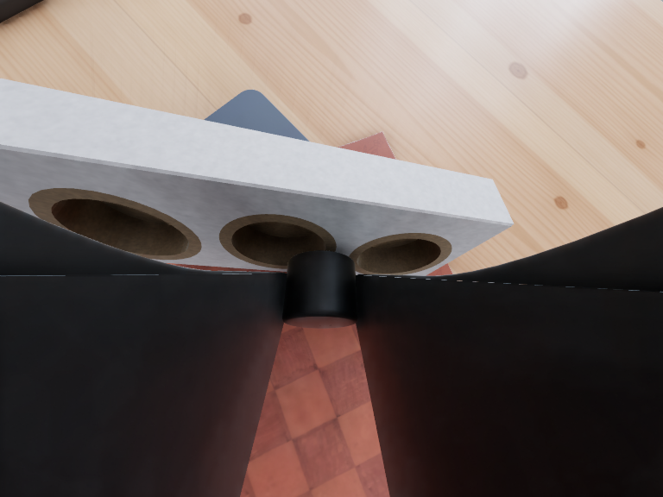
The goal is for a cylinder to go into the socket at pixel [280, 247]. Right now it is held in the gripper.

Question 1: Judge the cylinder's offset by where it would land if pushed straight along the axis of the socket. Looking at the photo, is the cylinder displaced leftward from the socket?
No

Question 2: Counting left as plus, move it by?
17 mm

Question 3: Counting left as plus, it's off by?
-17 mm

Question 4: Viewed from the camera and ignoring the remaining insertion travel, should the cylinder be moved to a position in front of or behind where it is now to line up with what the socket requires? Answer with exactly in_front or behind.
in_front

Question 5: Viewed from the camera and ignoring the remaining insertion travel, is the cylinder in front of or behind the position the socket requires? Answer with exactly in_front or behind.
behind
